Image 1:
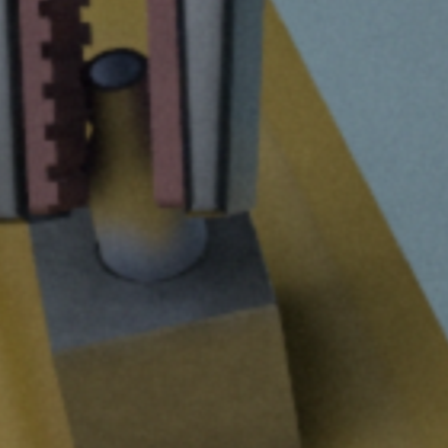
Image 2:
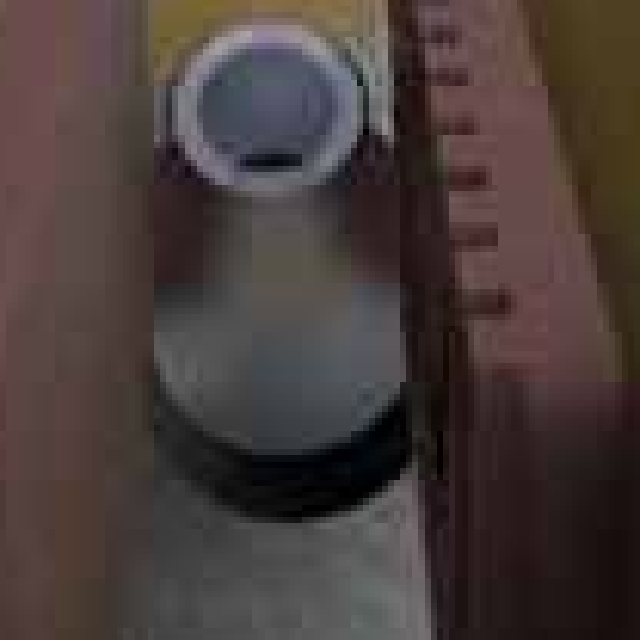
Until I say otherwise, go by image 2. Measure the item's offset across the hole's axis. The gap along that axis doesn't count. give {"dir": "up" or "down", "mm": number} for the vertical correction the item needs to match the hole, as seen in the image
{"dir": "down", "mm": 1.7}
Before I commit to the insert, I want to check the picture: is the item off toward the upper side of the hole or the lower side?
It's off toward the upper side in the picture.
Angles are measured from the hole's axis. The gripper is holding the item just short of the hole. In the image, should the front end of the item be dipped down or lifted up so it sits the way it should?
up
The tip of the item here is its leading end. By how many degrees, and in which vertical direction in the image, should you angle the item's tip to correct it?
4° up
